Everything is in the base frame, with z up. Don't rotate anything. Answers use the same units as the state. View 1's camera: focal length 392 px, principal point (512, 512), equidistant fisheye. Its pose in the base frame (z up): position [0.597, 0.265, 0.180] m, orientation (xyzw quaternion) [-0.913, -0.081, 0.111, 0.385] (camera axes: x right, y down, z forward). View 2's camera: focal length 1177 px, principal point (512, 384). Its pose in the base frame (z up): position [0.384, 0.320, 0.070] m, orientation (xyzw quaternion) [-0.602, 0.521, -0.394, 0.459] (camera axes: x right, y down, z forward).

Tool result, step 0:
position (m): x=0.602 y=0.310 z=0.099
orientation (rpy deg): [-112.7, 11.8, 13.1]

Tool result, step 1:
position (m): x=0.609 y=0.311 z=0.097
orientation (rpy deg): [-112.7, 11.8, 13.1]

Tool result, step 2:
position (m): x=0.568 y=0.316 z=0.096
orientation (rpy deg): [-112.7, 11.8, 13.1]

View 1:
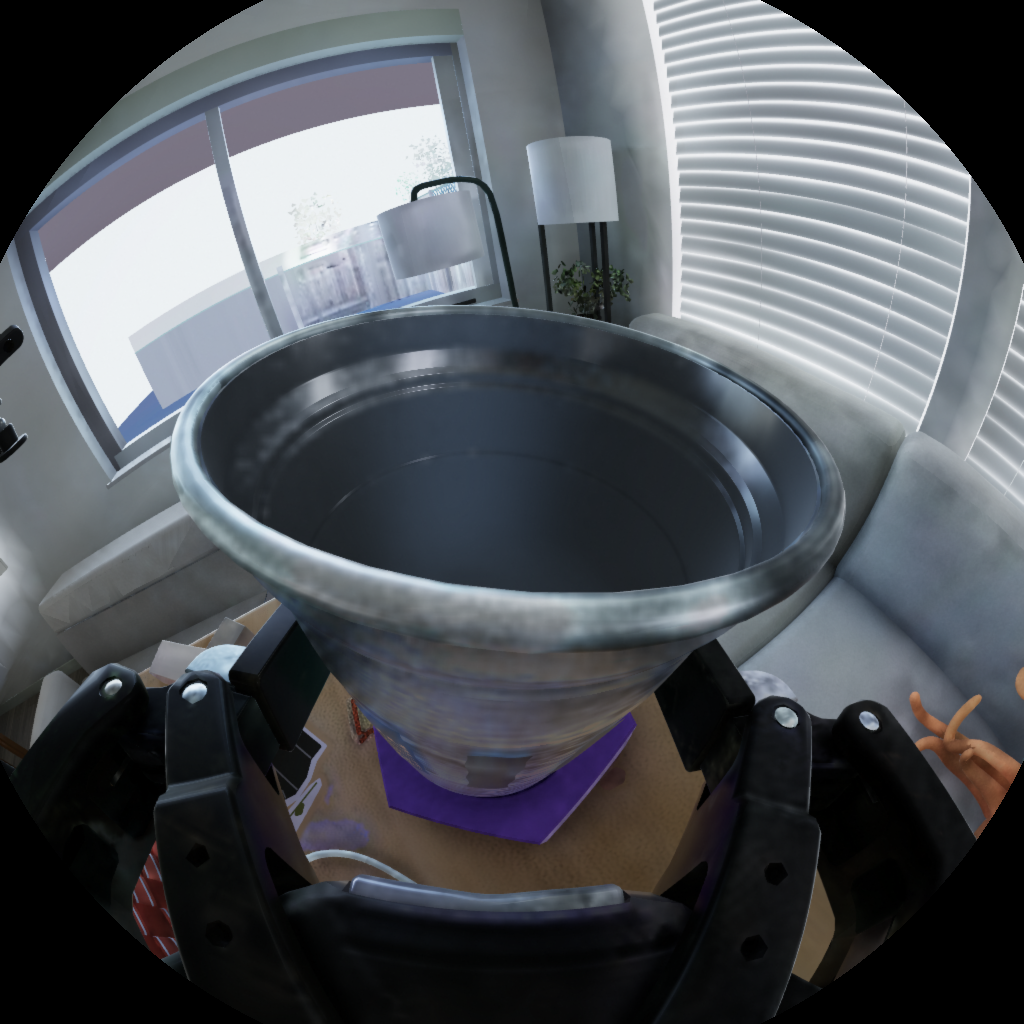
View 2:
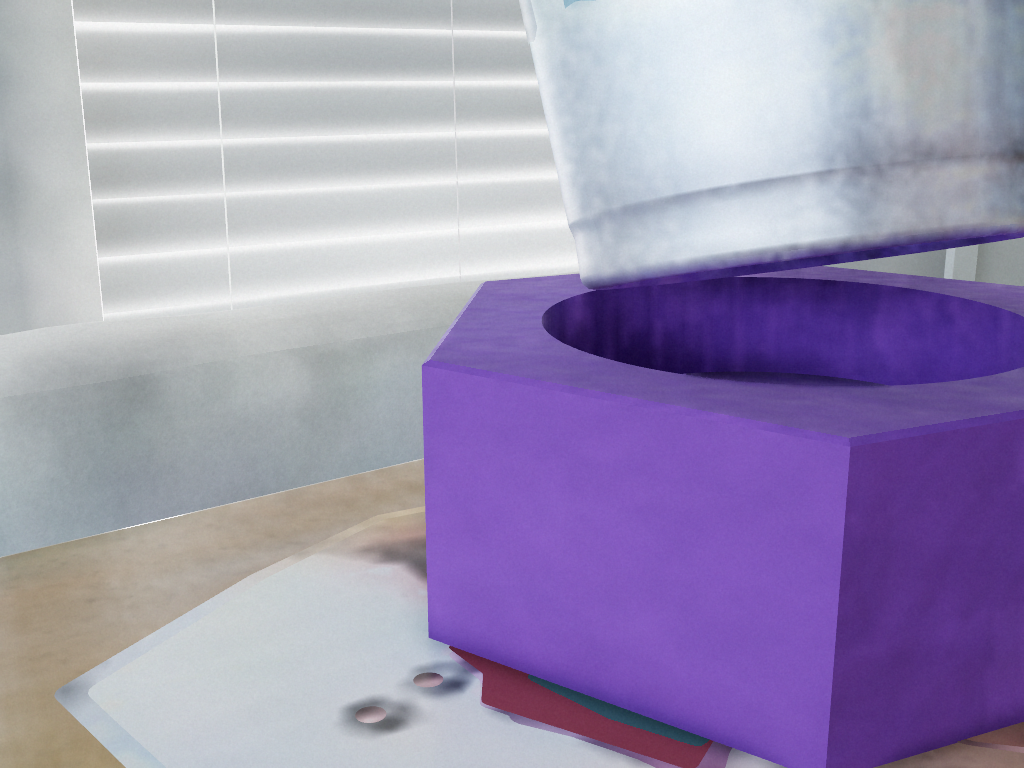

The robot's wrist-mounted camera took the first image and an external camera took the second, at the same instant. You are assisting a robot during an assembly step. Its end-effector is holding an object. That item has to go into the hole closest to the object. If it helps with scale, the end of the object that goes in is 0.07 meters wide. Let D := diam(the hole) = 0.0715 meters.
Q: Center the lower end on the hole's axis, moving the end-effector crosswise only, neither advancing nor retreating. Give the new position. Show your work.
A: Now at x=0.568 y=0.316 z=0.096
Move by x=0.000 y=0.003 z=0.000
x: 0.568 + 0.000 = 0.568
y: 0.316 + 0.003 = 0.319
z: 0.096 + 0.000 = 0.096
=> x=0.568 y=0.319 z=0.096
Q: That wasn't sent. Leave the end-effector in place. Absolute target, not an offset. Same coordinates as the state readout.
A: x=0.568 y=0.316 z=0.096
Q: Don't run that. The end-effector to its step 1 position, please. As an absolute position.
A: x=0.609 y=0.311 z=0.097
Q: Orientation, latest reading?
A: [-112.7, 11.8, 13.1]
